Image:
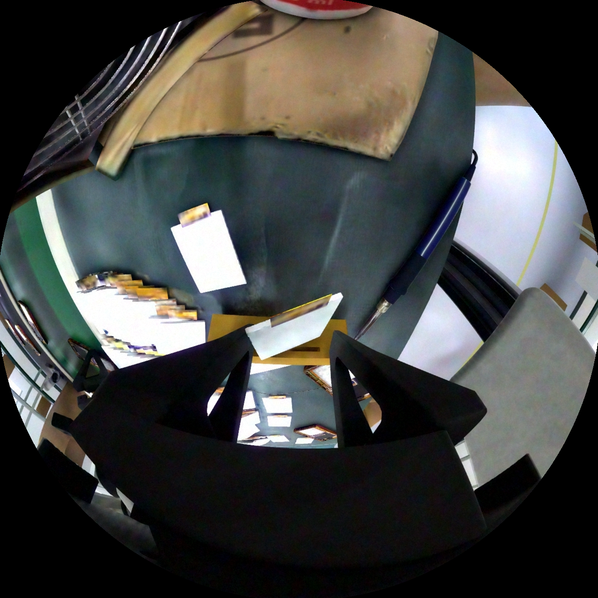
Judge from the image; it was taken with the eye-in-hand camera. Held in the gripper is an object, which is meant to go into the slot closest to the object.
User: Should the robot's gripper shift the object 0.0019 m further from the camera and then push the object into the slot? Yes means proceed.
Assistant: No. Swing the object's rear end 6° further from the camera, pivoting on its leading end. Roll it 24° clockwise, as seen from its rear end. Then make that move, and guide it straight in.
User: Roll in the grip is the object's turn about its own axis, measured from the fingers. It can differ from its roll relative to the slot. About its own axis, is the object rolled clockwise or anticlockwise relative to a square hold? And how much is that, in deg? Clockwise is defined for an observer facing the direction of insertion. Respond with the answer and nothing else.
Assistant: Anticlockwise, 27°
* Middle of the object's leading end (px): (290, 346)
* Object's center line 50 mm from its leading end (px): (297, 320)
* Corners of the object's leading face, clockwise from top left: (260, 357), (318, 333), (319, 336), (261, 360)
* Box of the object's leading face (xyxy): [260, 333, 319, 360]
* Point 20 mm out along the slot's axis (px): (291, 338)
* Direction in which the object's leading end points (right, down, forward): [-0.09, 0.44, 0.89]
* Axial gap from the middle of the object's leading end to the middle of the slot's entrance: 0.0096 m
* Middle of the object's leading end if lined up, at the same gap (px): (290, 344)
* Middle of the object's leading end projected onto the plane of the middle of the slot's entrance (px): (289, 351)
